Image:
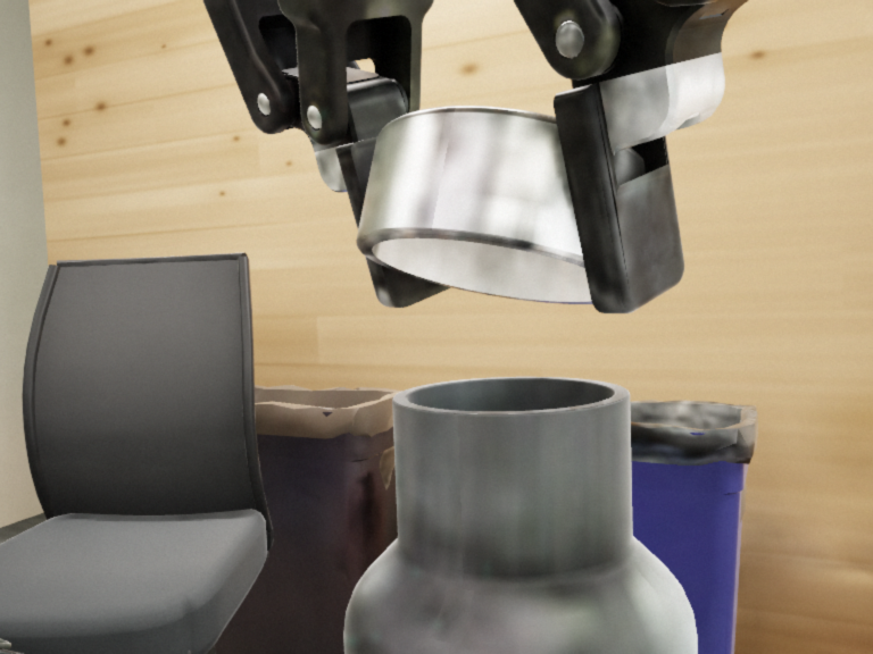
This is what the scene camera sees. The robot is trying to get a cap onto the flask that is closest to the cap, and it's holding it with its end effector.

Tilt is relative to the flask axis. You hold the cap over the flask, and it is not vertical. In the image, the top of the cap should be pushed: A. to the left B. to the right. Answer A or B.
A

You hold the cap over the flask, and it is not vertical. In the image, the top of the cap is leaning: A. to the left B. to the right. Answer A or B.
B

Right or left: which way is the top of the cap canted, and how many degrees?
Right, 12 degrees

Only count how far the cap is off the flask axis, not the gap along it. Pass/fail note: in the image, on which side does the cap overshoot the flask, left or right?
Left

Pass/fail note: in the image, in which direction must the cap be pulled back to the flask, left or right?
Right

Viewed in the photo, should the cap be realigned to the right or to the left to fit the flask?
Right

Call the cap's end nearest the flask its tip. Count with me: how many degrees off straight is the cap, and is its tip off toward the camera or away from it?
11 degrees, toward the camera.

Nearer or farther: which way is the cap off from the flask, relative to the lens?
Nearer
